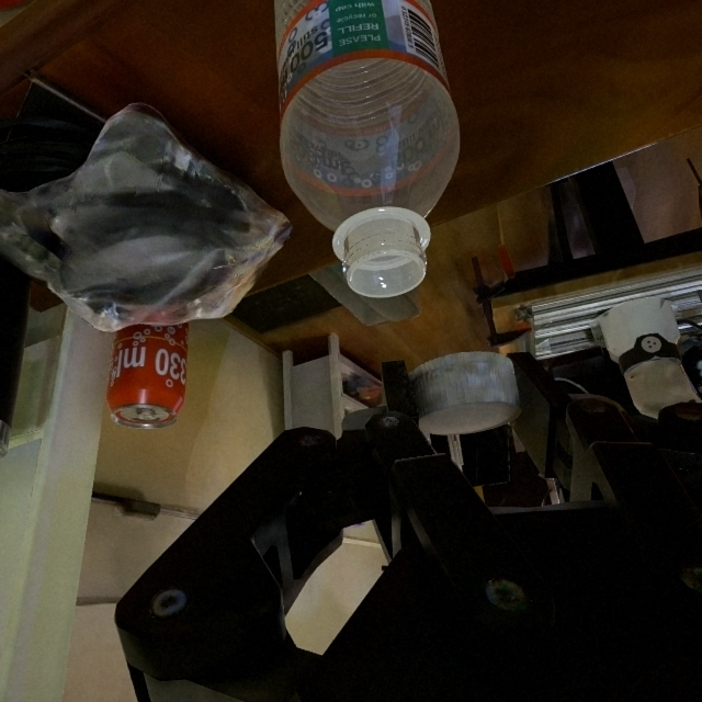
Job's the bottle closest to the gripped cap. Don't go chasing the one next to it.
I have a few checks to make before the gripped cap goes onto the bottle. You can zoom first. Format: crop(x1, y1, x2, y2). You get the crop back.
crop(300, 150, 590, 440)
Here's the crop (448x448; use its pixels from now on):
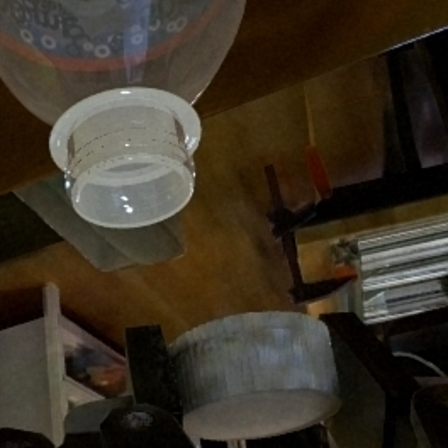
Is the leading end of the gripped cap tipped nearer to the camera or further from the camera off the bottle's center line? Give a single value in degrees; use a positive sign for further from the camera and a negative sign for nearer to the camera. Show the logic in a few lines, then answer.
If it were straight, the gripped cap would be seen about 68° from end-on
It's seen about 68° from end-on
Its tail end leans 68 - 68 = 0°
So: 0
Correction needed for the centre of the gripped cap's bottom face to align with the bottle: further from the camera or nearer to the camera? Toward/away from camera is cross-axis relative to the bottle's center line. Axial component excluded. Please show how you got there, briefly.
Leading end at (245, 344), bottle at (132, 196)
Gap along the axis ≈ 34.0 mm
Pushed straight on, it lands at (218, 194)
Its miss has a component of 13.1 px further from the camera
Scale that way ≈ 2.66 px/mm
Offset = 13.1 / 2.66 = 4.9 mm
So: nearer
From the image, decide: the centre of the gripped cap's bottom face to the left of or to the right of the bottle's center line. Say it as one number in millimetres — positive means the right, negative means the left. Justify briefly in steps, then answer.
Leading end at (245, 344), bottle at (132, 196)
Gap along the axis ≈ 34.0 mm
Pushed straight on, it lands at (218, 194)
Its miss has a component of 85.0 px to the right
Scale that way ≈ 4.9 px/mm
Offset = 85.0 / 4.9 = 17.3 mm
So: +17.3
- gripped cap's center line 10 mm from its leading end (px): (254, 393)
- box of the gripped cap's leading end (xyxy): [166, 309, 327, 373]
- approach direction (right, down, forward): [-0.08, -0.89, 0.44]
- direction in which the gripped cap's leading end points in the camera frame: [-0.08, -0.90, 0.43]
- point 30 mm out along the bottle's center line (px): (150, 328)
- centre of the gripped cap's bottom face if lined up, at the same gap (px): (152, 347)
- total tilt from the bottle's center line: 1 degree
